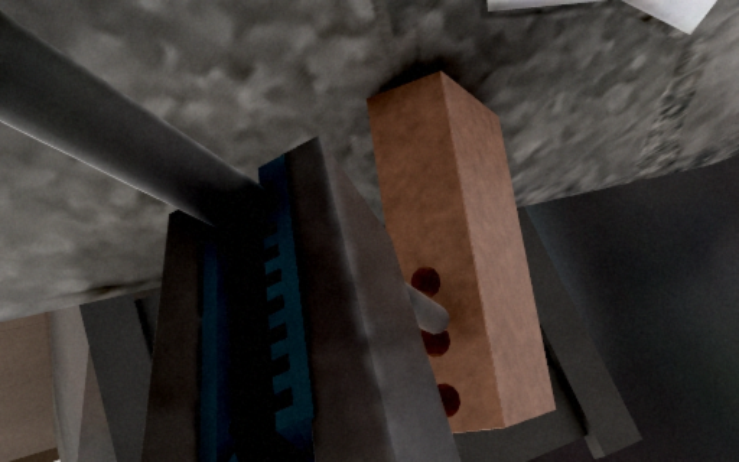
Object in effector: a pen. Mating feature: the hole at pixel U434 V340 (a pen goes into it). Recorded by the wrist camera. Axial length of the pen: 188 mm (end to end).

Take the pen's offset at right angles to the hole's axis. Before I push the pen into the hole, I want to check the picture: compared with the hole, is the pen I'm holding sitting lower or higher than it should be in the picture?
higher

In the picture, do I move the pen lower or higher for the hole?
Move it lower in the picture.

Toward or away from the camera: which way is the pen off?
Toward the camera

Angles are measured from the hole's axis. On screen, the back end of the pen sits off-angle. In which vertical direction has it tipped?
Up

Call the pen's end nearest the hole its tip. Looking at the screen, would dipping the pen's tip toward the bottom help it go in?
No

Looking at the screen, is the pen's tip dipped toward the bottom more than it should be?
Yes

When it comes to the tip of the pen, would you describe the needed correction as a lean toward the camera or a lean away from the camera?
Toward

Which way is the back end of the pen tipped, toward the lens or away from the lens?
Toward the lens
